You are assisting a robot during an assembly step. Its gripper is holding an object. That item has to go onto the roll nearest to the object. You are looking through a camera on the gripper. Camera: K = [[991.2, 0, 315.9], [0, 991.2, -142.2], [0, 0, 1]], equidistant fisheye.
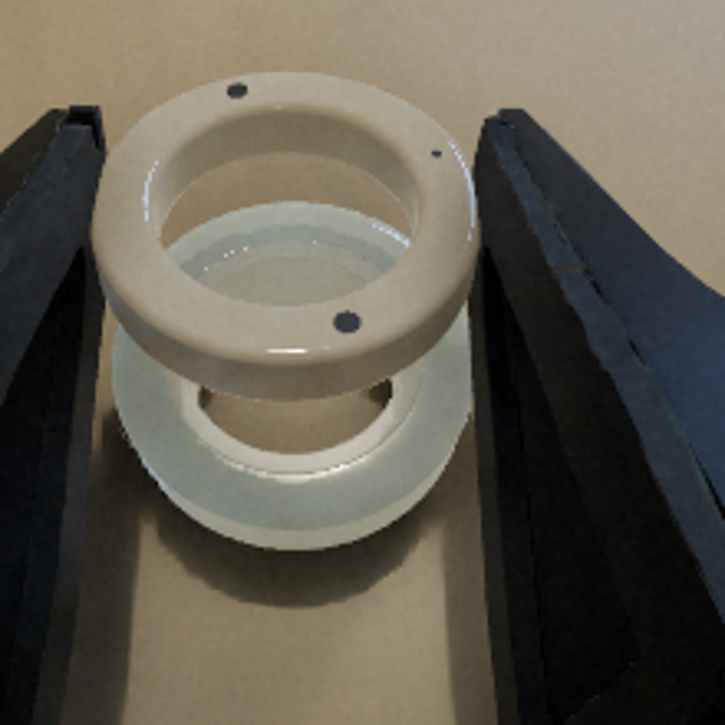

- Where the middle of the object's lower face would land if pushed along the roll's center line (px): (290, 322)
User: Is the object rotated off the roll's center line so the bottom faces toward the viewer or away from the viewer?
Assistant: Toward
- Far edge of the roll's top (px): (284, 197)
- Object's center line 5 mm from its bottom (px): (286, 216)
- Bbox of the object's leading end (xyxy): [99, 119, 473, 407]
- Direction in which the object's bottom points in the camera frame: [-0.01, 0.88, 0.48]
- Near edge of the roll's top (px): (304, 526)
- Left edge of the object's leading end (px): (99, 249)
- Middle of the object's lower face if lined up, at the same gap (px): (288, 280)
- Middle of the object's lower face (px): (286, 247)
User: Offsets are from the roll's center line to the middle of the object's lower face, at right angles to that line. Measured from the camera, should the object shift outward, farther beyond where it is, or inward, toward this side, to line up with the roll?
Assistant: Inward
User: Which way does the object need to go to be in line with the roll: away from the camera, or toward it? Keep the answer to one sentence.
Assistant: It needs to go toward the camera.
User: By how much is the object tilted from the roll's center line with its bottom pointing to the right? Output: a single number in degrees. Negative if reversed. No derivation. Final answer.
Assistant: -1.4
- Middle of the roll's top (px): (293, 351)
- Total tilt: 11.9 degrees
